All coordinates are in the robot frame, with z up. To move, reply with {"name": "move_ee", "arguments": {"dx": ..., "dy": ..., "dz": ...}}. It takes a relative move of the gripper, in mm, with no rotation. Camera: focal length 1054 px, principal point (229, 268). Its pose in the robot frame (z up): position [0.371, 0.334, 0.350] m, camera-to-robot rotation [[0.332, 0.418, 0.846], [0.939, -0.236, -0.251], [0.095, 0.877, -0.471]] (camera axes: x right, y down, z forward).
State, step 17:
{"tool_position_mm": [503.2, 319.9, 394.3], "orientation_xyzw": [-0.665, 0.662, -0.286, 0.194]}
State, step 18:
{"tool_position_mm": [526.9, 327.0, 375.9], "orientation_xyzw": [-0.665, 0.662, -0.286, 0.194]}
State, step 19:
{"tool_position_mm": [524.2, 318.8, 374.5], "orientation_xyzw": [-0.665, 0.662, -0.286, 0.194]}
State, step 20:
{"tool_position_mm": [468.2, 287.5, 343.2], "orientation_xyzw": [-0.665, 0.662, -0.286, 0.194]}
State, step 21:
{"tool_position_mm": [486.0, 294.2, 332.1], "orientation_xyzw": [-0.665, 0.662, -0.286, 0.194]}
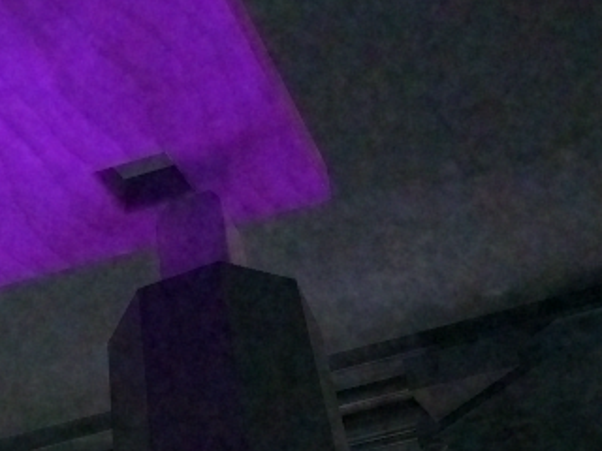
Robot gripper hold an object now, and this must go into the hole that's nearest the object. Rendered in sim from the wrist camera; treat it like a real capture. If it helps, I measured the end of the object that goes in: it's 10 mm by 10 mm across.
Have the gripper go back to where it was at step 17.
{"name": "move_ee", "arguments": {"dx": 17.2, "dy": 25.7, "dz": 62.2}}
